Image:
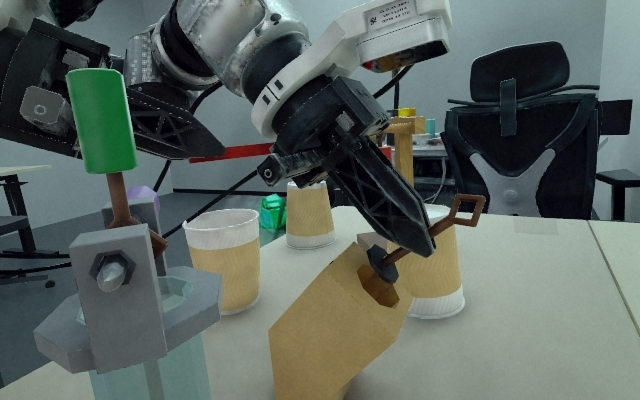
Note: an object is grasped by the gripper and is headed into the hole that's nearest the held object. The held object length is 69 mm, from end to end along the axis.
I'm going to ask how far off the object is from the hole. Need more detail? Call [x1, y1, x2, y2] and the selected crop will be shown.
[330, 60, 590, 320]
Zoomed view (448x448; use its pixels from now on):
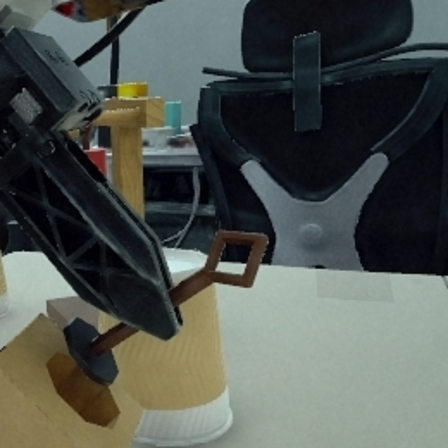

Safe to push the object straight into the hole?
No. Swing the object's rear end 11 deg up in the image, pivoting on its leading end. Shift the object 7.3 mm down in the image and 6.0 mm closer to the camera. Then guide it straight in.
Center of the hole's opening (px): [83, 389]
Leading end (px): [87, 353]
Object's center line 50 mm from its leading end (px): [211, 272]
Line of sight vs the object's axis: 65 deg
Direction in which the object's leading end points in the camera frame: [-0.69, 0.57, 0.45]
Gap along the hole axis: 7.6 mm
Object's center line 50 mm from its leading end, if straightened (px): [190, 250]
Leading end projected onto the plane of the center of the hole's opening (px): [74, 367]
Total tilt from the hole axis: 11 deg
